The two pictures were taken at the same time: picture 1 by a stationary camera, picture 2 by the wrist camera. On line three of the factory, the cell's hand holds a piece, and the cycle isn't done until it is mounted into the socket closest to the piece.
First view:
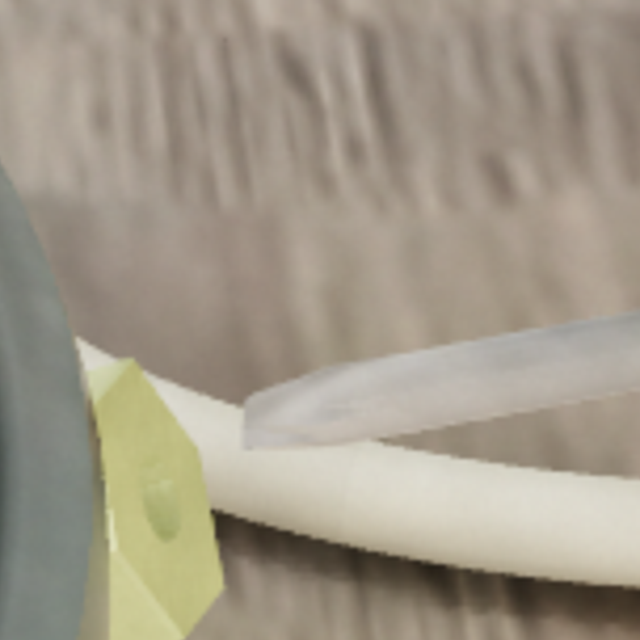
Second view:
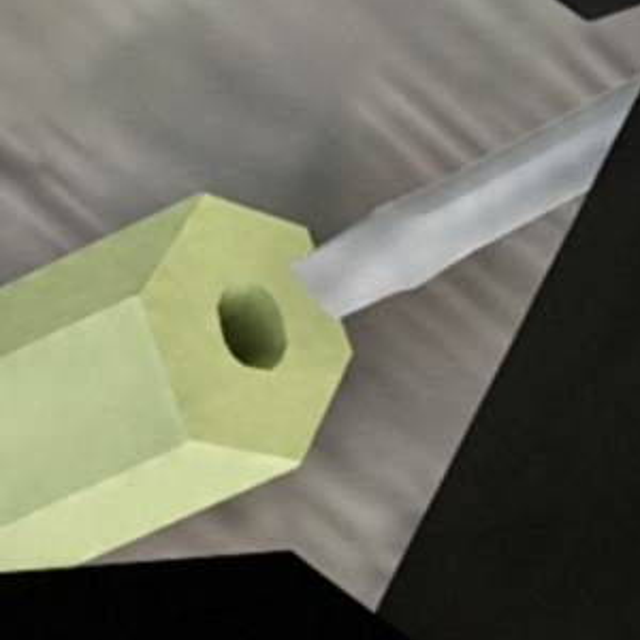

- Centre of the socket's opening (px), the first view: (159, 498)
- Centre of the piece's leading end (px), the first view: (244, 423)
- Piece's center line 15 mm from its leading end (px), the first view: (438, 387)
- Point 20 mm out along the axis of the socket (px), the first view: (402, 425)
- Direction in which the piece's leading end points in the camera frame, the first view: [-0.95, 0.20, 0.25]
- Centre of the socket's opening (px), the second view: (252, 325)
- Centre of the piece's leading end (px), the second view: (312, 292)
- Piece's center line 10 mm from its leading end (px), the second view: (432, 229)
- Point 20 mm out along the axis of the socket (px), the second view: (473, 224)
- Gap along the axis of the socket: 8.3 mm
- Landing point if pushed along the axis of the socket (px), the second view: (219, 335)
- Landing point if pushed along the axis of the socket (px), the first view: (143, 453)
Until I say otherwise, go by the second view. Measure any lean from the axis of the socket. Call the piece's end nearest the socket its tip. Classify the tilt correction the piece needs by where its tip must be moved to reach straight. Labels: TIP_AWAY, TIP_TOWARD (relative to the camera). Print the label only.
TIP_AWAY
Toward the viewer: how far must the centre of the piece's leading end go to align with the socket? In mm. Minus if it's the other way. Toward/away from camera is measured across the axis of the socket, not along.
-3.5
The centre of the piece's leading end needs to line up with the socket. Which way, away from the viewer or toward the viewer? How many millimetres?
3.5 mm away
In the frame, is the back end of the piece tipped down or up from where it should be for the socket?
up
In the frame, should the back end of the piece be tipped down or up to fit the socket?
down
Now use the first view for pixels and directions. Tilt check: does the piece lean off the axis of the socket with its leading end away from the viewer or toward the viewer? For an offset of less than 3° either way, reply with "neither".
Toward
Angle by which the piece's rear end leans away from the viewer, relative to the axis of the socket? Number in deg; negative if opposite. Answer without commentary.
+5
